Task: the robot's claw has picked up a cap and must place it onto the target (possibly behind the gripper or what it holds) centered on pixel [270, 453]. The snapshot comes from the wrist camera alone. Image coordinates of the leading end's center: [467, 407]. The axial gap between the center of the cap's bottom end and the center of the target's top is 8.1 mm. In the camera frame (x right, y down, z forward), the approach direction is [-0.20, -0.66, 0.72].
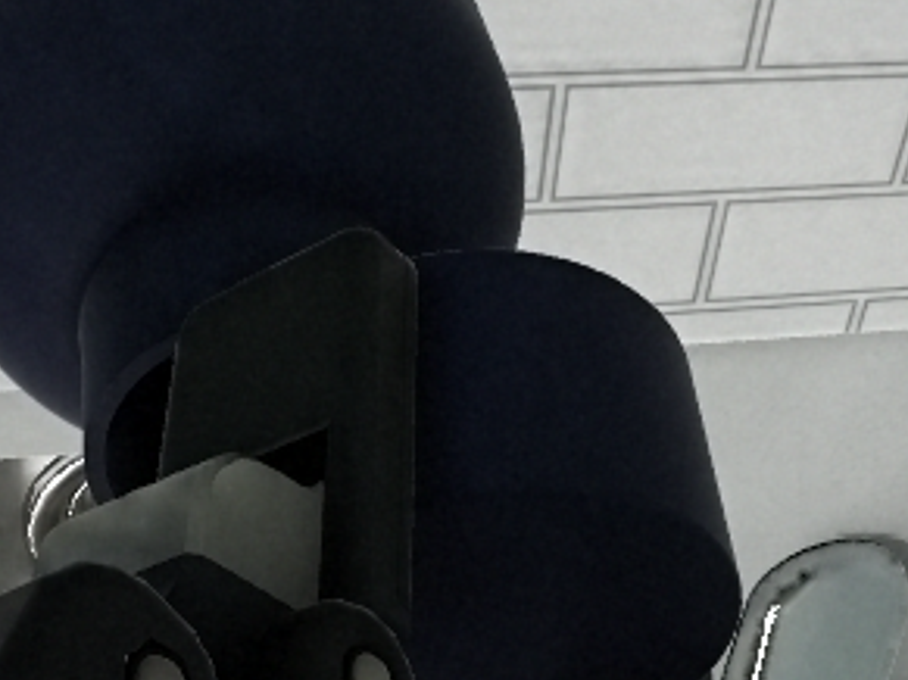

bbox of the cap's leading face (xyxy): [241, 244, 689, 537]
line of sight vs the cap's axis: 50°
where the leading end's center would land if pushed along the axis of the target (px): [451, 352]

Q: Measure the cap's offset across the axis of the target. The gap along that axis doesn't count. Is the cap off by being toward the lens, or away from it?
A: Toward the lens, 8 mm.

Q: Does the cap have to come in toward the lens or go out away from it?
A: out

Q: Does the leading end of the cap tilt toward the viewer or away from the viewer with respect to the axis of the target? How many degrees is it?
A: toward, 7°

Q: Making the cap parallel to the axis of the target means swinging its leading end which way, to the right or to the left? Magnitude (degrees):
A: left, 7°

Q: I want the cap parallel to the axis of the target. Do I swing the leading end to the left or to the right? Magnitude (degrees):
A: left, 7°
